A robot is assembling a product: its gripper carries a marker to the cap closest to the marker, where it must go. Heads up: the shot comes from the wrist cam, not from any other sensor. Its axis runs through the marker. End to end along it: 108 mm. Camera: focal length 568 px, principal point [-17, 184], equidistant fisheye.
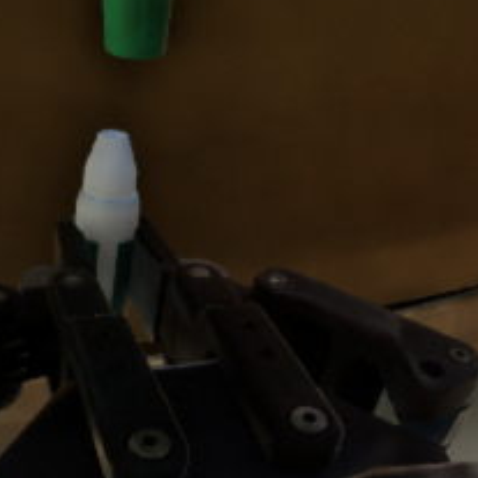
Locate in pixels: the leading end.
[113, 134]
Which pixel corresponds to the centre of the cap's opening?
[134, 50]
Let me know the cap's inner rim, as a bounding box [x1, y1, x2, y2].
[107, 42, 161, 58]
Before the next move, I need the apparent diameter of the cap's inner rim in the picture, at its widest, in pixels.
54 px
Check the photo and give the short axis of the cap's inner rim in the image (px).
15 px
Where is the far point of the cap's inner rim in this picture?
[134, 42]
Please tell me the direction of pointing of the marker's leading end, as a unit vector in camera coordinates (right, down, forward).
[0.00, -0.93, -0.36]
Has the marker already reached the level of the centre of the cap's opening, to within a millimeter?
No
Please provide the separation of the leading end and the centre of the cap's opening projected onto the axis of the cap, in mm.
21 mm
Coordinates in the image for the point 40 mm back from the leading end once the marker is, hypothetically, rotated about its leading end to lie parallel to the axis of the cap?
[102, 253]
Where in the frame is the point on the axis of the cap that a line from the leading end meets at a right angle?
[129, 121]
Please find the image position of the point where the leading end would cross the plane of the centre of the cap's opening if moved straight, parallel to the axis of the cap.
[117, 59]
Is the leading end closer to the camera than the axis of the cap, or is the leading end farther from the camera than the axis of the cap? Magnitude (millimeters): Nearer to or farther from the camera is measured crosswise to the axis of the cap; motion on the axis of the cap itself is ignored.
Can't tell exactly from this view: somewhere between 13 mm closer and 3 mm closer. A closer look or another angle would help.
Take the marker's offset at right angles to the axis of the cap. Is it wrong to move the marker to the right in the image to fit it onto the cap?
No
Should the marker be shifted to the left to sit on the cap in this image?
No
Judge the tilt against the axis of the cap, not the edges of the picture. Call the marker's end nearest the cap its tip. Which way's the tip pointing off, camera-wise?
Away from the camera.
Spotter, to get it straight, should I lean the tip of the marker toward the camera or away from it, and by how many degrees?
Toward the camera, 9°
